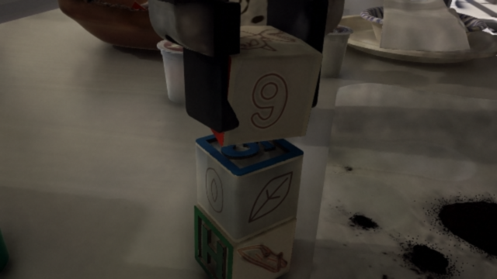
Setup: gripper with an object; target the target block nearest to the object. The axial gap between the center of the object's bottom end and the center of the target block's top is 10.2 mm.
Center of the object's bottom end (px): (248, 120)
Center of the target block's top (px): (248, 145)
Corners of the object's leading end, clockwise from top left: (195, 105), (268, 99), (305, 137), (222, 148)
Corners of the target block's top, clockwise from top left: (193, 138), (258, 121), (306, 152), (236, 175)
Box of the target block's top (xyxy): [193, 121, 306, 175]
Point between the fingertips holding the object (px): (252, 111)
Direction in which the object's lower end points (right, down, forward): [-0.11, 0.85, 0.52]
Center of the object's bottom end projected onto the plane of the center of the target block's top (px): (246, 145)
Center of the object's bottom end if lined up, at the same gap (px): (250, 120)
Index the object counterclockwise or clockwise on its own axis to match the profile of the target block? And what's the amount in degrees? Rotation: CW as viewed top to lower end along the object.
Counterclockwise, 12 degrees
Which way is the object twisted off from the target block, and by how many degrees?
Clockwise, 12°
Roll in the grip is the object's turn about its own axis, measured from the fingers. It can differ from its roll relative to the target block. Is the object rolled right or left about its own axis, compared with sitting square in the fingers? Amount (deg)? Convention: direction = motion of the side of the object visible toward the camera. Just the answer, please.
Left, 15 degrees
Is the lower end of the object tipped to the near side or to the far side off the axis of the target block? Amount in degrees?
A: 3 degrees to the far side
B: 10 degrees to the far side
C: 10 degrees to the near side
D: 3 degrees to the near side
A
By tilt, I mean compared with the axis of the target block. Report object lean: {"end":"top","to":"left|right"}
{"end":"top","to":"right"}
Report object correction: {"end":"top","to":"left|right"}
{"end":"top","to":"left"}
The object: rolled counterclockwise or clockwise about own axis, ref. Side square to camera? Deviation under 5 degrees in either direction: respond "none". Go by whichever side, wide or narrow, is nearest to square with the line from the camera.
Counterclockwise
